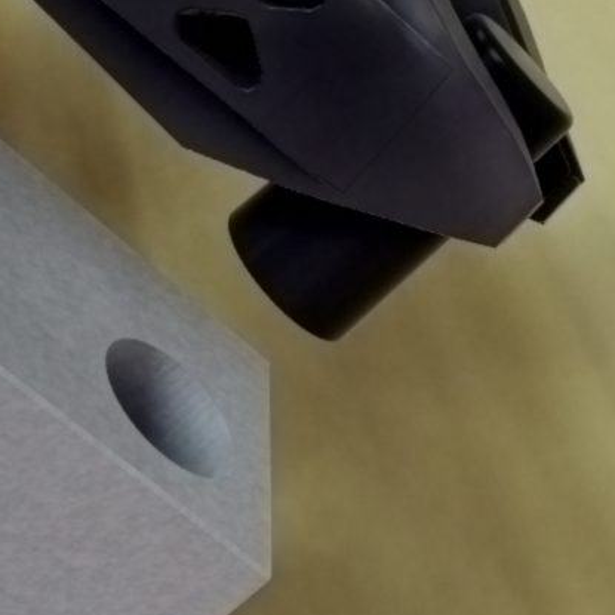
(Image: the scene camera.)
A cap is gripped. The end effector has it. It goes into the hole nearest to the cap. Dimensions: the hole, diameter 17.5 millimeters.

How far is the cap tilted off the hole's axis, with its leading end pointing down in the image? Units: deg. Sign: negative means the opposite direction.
-1

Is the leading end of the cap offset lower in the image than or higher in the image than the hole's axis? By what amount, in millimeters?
1.9 mm higher
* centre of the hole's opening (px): (171, 406)
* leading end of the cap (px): (286, 276)
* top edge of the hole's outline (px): (113, 341)
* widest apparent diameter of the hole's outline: 174 px
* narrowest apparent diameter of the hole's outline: 76 px
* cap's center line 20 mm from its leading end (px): (440, 141)
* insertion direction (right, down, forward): [-0.70, 0.65, 0.29]
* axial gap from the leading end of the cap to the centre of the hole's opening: 18.3 mm
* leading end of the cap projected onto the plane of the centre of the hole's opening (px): (158, 392)
